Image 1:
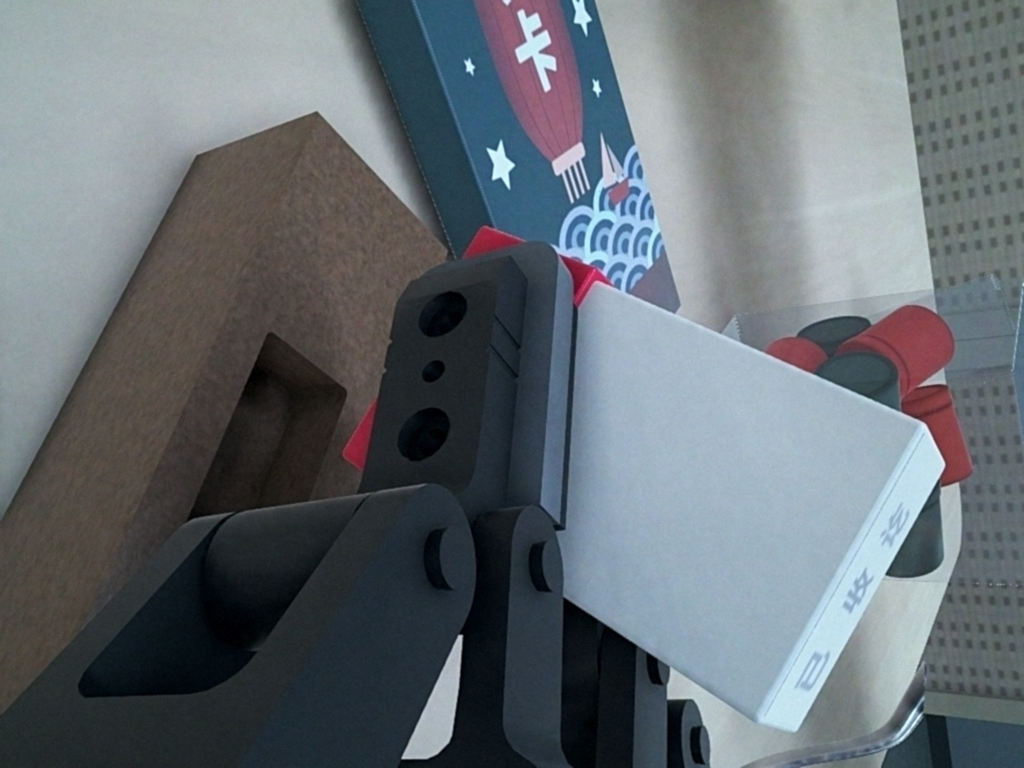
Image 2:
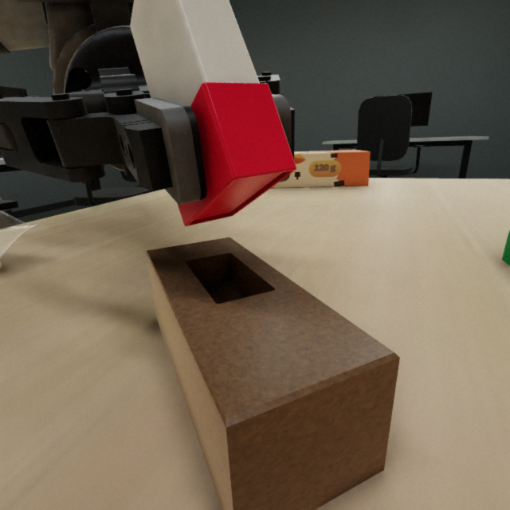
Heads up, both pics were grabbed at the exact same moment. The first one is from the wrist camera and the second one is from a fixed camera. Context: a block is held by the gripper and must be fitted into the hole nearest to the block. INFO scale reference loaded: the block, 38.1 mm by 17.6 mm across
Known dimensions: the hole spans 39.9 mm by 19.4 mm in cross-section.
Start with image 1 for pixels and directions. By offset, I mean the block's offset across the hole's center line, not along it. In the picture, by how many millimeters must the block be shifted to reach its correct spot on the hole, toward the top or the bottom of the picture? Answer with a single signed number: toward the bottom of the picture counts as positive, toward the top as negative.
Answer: +13.9 mm
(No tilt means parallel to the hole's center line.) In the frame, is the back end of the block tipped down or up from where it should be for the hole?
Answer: down
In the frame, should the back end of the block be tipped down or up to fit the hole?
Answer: up
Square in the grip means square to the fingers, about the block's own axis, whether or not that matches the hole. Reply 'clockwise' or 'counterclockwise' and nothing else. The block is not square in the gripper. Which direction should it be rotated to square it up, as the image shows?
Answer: clockwise
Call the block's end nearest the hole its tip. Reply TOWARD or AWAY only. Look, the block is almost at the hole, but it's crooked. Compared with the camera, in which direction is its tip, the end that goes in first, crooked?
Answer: AWAY
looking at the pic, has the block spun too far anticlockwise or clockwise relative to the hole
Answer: anticlockwise
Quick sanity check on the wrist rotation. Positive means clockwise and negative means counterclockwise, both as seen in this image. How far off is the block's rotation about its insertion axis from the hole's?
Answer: -8°
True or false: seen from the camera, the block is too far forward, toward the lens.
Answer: False
